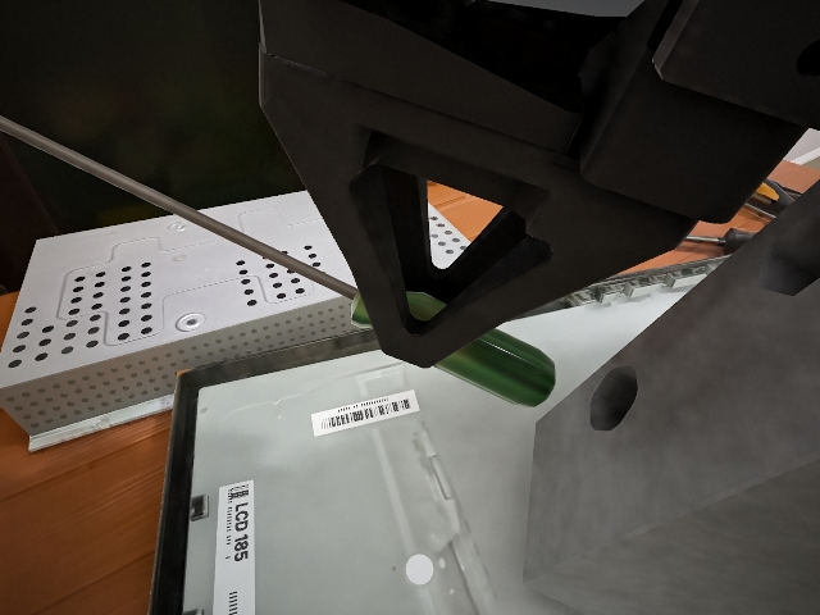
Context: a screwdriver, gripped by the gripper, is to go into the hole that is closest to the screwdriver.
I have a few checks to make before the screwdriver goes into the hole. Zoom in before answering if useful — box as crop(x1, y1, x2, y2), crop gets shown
crop(450, 250, 720, 520)
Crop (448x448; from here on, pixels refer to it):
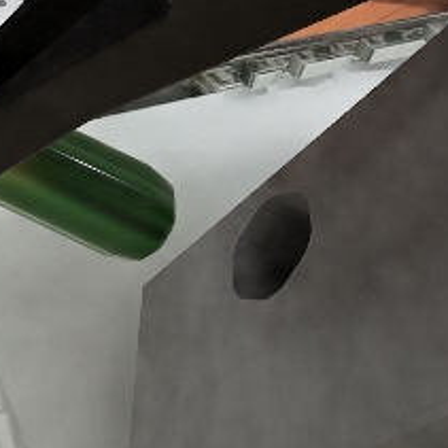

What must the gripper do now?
Shift the screwdriver 5.7 mm toward the top of the picture. Then guide it straight in.
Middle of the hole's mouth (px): (269, 245)
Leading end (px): (164, 229)
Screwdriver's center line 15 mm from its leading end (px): (89, 192)
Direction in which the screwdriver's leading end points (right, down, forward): [0.90, 0.43, 0.02]
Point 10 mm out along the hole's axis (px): (219, 220)

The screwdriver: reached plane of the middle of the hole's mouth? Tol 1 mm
No
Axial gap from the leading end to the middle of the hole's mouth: 17.8 mm
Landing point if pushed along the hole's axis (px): (251, 272)
